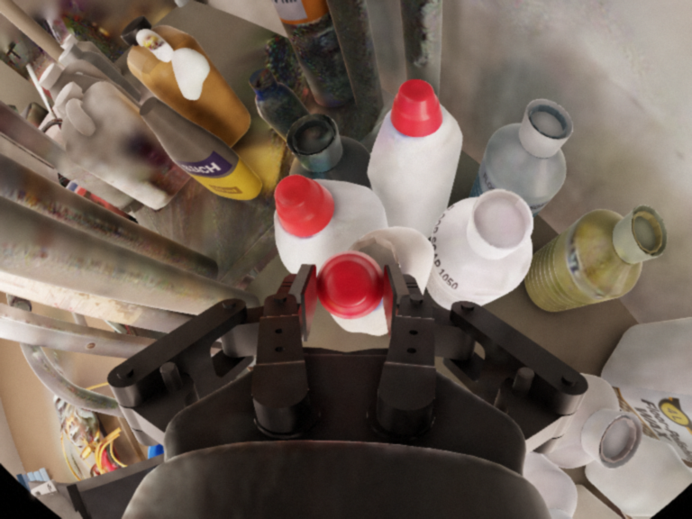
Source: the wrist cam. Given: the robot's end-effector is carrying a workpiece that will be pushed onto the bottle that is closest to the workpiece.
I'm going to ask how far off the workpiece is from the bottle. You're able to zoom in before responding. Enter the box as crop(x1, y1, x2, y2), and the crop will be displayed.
crop(270, 200, 460, 390)
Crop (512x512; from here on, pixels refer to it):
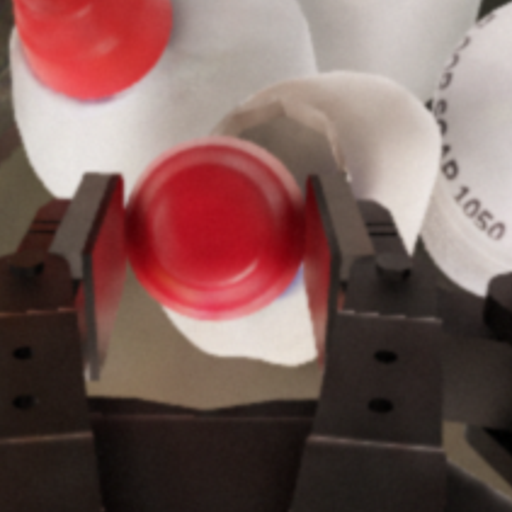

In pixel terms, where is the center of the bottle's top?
[273, 163]

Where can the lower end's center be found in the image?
[215, 228]

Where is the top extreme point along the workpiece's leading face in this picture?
[214, 136]

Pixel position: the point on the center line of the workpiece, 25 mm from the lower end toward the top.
[210, 227]

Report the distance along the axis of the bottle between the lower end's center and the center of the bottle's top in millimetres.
Hard to tell from nearly end-on: probably 0 to 14 mm. A side view would settle it.

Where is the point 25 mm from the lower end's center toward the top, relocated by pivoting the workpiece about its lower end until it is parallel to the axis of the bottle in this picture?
[188, 204]

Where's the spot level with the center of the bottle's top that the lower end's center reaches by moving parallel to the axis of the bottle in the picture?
[218, 231]

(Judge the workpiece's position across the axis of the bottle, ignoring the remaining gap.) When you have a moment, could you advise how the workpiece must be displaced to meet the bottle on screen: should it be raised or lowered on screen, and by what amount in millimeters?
Raised, 13 mm

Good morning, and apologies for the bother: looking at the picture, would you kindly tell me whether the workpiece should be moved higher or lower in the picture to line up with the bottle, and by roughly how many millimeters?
Higher, by 13 mm

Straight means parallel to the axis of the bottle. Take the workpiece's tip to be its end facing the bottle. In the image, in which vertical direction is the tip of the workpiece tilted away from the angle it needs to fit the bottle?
Up

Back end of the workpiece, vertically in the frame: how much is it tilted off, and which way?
9°, down

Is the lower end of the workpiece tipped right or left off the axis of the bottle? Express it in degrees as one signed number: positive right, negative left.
-8
